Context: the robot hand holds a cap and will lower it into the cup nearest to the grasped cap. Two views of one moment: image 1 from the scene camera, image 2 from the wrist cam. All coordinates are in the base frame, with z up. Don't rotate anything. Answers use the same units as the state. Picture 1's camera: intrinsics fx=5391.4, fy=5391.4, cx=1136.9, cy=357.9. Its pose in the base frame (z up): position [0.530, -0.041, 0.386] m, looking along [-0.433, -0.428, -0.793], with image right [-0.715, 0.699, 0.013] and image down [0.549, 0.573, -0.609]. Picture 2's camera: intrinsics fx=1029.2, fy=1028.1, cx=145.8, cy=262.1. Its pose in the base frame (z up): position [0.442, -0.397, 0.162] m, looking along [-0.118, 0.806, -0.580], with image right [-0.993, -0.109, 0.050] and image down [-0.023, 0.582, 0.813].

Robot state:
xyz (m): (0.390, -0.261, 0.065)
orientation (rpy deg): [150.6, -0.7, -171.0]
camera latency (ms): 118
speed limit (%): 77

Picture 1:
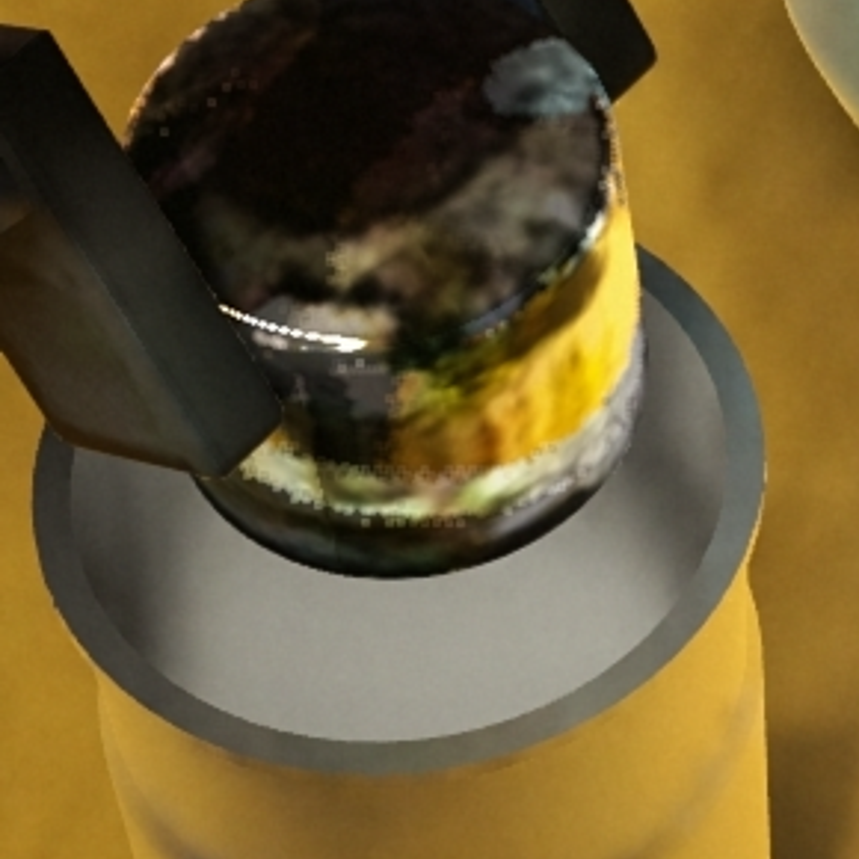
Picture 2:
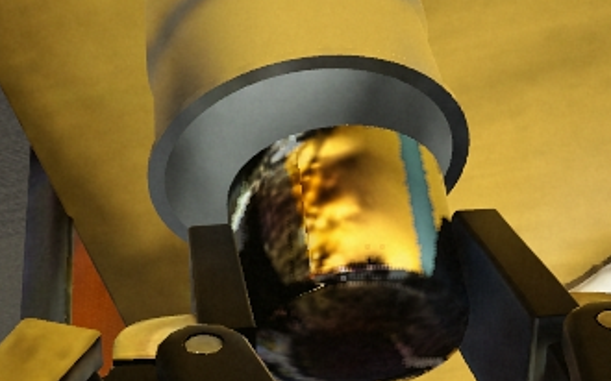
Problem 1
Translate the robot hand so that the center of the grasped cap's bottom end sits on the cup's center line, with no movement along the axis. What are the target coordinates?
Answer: (0.393, -0.259, 0.065)
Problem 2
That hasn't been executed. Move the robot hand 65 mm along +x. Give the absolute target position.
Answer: (0.455, -0.261, 0.065)
